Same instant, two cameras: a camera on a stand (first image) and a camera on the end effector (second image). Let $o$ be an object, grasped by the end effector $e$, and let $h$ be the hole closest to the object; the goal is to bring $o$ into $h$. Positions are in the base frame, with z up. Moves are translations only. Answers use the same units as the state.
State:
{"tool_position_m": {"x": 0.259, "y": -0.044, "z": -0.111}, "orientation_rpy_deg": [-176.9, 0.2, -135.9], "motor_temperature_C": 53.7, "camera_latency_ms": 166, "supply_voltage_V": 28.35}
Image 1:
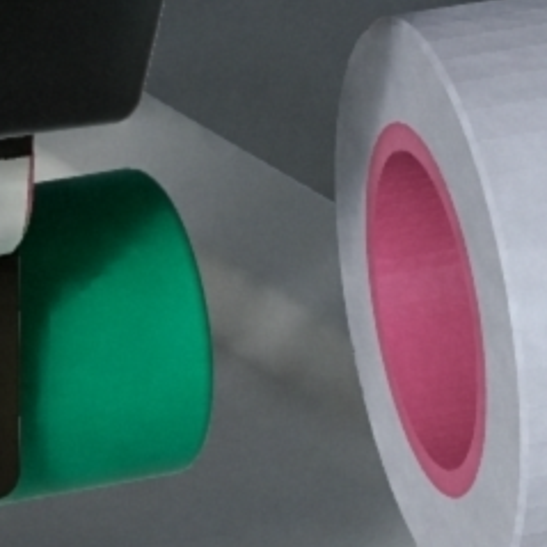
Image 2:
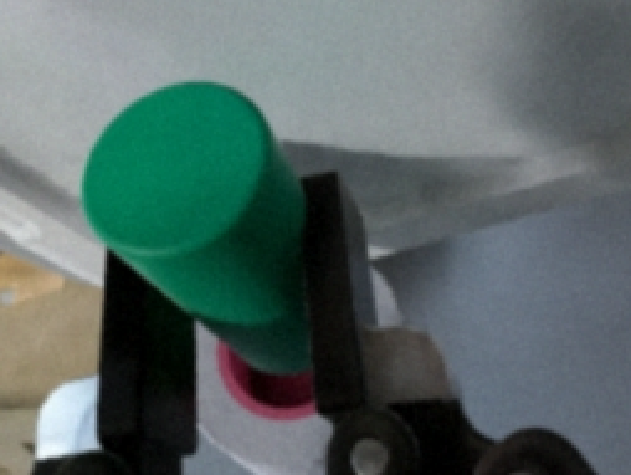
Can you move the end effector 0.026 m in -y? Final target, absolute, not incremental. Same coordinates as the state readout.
{"x": 0.259, "y": -0.070, "z": -0.111}
